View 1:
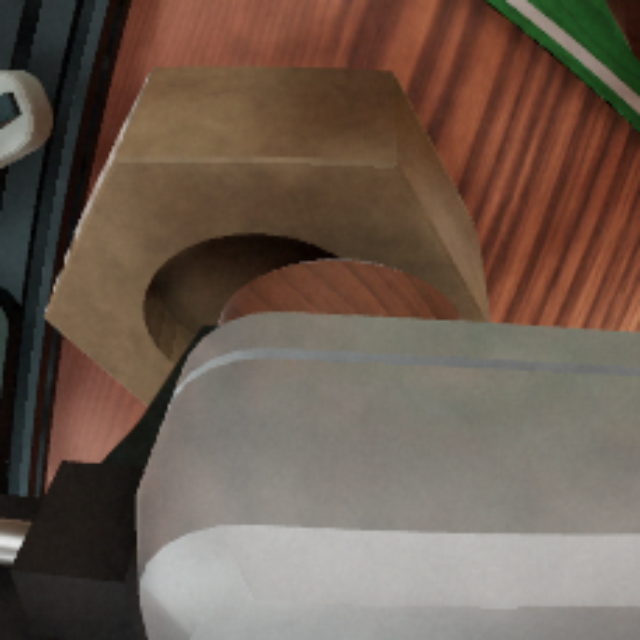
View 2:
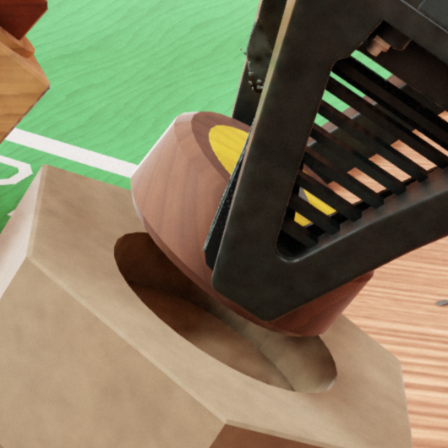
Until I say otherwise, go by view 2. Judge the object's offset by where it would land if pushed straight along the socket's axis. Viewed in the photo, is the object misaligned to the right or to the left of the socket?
Left
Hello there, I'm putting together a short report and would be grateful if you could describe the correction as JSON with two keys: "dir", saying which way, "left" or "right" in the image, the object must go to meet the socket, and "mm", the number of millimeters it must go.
{"dir": "right", "mm": 6.3}
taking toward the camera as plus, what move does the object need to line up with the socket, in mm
+16.5 mm
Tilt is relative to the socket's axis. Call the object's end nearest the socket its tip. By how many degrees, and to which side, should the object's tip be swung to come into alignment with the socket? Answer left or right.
6 degrees, right
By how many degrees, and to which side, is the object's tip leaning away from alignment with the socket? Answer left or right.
6 degrees, left
